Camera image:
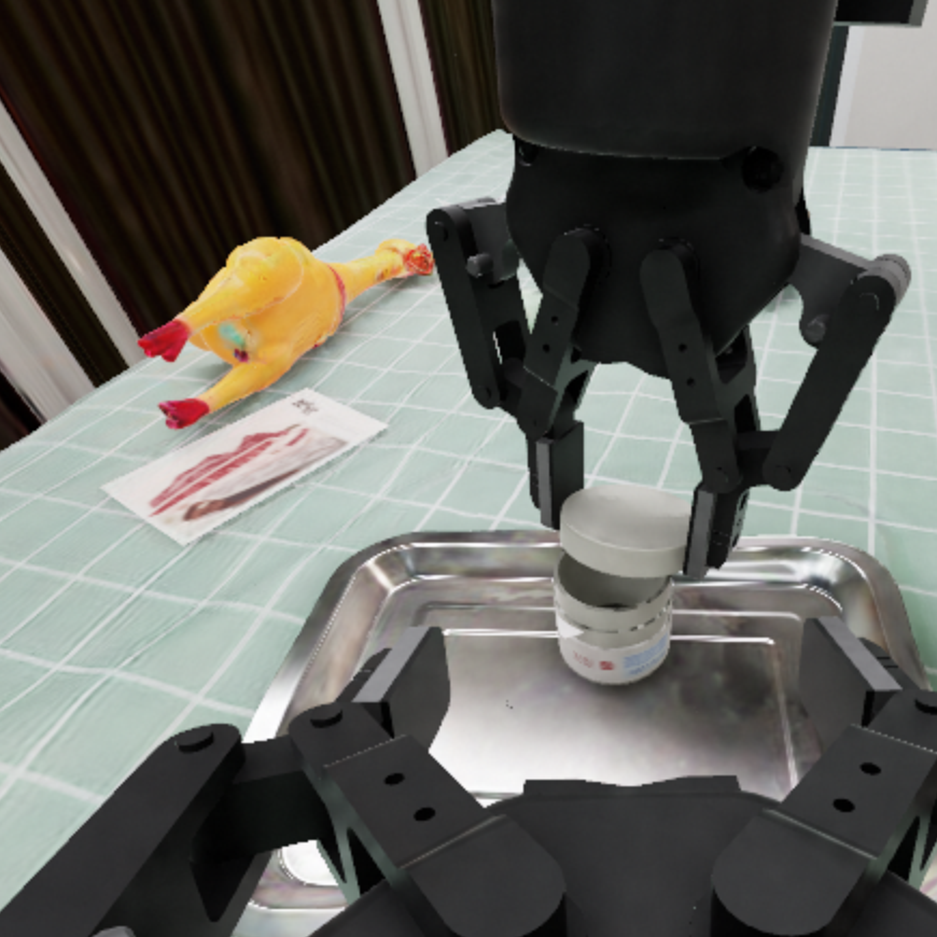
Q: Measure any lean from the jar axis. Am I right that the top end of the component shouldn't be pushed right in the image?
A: Yes
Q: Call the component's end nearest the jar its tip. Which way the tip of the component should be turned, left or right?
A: It should be turned to the right.
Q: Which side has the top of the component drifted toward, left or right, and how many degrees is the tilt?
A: Right, 7.0°
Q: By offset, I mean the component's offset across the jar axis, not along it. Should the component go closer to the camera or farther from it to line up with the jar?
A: Closer
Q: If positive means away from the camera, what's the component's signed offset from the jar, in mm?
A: +4 mm
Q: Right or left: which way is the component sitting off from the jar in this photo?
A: right
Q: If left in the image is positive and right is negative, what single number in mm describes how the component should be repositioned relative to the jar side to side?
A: +7 mm
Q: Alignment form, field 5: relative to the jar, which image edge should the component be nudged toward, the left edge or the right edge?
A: Left edge
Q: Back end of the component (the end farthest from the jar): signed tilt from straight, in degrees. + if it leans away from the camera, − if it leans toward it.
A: 12.7°
